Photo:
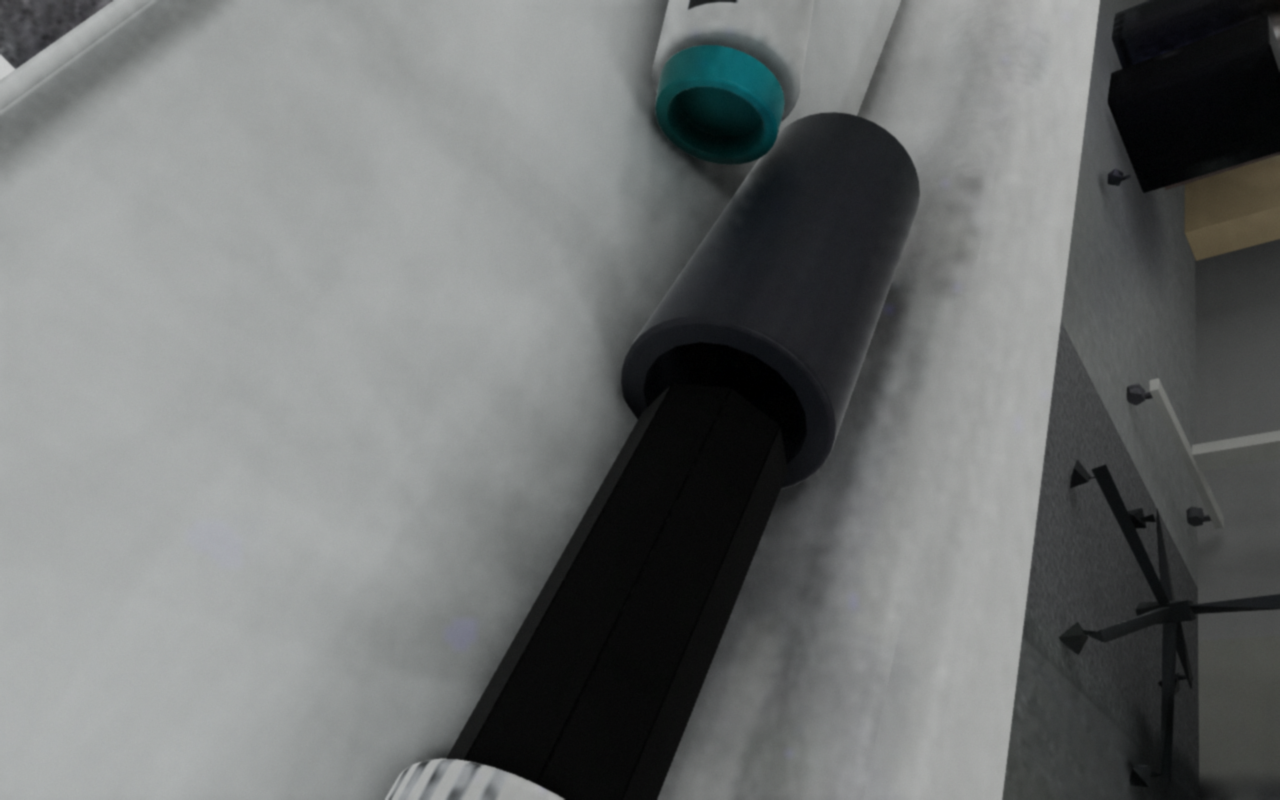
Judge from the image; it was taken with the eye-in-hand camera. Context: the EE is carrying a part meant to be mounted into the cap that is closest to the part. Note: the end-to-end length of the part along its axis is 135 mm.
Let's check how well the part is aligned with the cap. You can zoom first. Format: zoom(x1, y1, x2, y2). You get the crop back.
zoom(240, 30, 970, 760)
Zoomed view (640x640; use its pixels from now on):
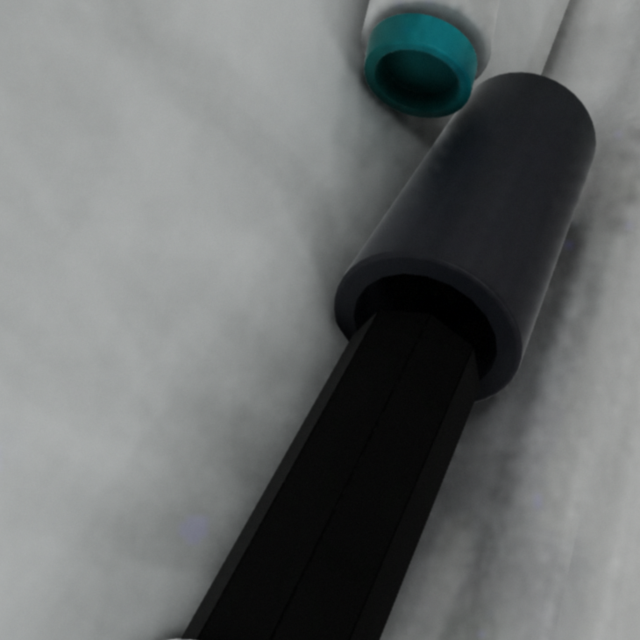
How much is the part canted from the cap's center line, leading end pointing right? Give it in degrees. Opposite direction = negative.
-1
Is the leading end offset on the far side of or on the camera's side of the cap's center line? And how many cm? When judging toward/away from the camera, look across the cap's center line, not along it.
far side, 0.2 cm
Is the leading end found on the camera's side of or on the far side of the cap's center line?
far side
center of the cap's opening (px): (425, 332)
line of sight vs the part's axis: 47°
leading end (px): (415, 361)
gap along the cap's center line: 0.3 cm
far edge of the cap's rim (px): (402, 376)
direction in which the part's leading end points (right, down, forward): [0.37, -0.63, 0.68]
